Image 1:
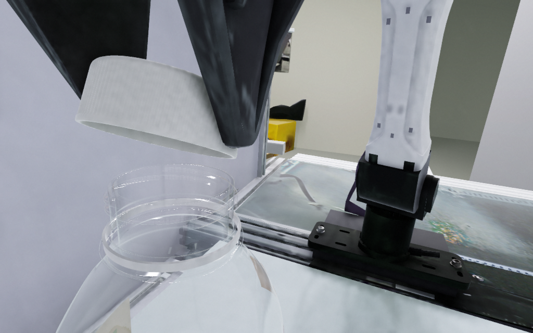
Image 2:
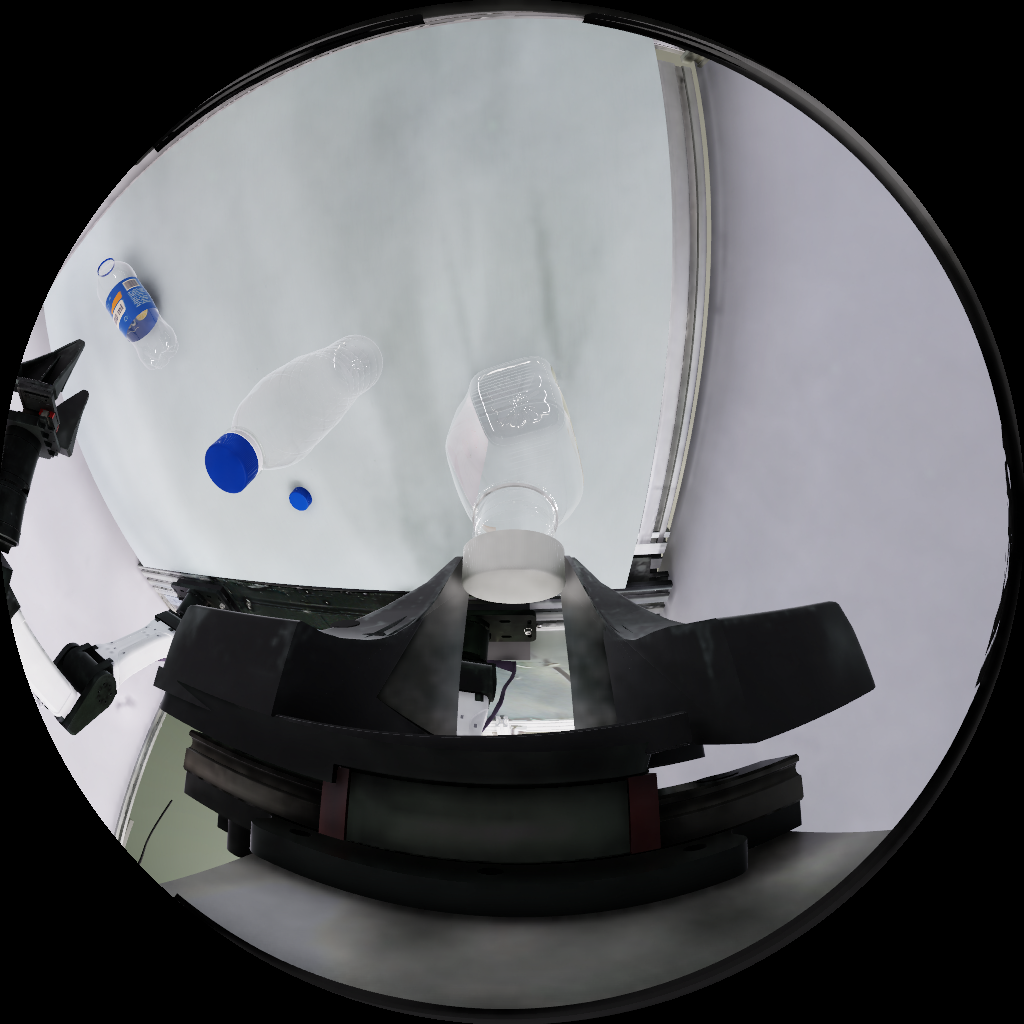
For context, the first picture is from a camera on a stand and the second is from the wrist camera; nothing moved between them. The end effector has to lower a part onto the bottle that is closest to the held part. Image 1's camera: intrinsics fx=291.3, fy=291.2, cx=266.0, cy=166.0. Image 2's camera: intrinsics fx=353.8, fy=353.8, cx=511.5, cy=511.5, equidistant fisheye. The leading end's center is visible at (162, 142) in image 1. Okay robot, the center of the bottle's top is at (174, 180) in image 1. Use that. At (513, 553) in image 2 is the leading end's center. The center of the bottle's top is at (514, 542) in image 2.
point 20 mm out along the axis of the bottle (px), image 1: (173, 115)
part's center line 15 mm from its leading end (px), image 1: (174, 92)
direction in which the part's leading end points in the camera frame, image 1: [-0.21, 0.98, -0.06]
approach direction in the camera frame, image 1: [-0.07, 0.95, 0.29]
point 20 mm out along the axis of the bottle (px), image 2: (513, 573)
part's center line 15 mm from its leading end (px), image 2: (513, 587)
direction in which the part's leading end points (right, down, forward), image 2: [0.01, -0.85, 0.53]
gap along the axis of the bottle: 13 mm
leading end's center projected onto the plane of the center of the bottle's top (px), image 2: (514, 534)
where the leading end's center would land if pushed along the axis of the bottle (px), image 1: (164, 184)
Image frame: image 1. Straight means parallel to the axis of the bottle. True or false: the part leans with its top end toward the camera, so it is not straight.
False
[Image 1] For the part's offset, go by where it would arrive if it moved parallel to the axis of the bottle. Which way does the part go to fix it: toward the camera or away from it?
Away from the camera, 4 mm.
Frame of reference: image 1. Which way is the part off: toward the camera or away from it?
Toward the camera, 4 mm.
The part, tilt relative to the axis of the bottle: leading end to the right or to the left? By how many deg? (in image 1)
left, 14°
